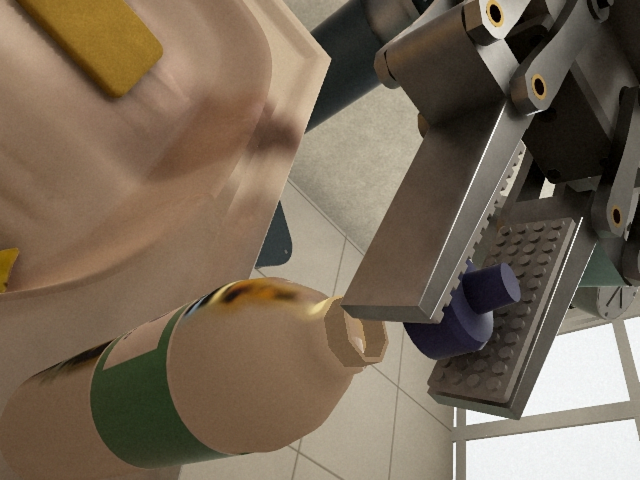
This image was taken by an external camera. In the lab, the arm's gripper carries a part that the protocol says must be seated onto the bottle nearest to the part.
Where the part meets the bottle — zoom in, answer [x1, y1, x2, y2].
[250, 150, 580, 480]
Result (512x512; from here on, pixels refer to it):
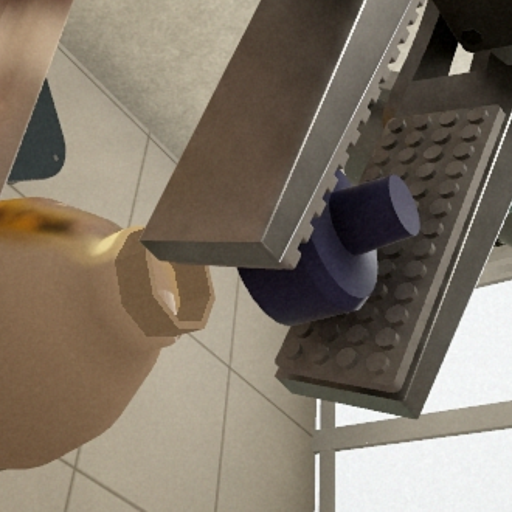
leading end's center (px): (271, 246)
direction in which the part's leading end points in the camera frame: [-0.73, 0.35, 0.59]
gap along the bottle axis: 19.5 mm

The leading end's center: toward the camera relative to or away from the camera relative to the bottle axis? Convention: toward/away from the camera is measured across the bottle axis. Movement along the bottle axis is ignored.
toward

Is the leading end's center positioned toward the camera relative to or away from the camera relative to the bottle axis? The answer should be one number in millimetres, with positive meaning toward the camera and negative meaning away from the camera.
+2.3
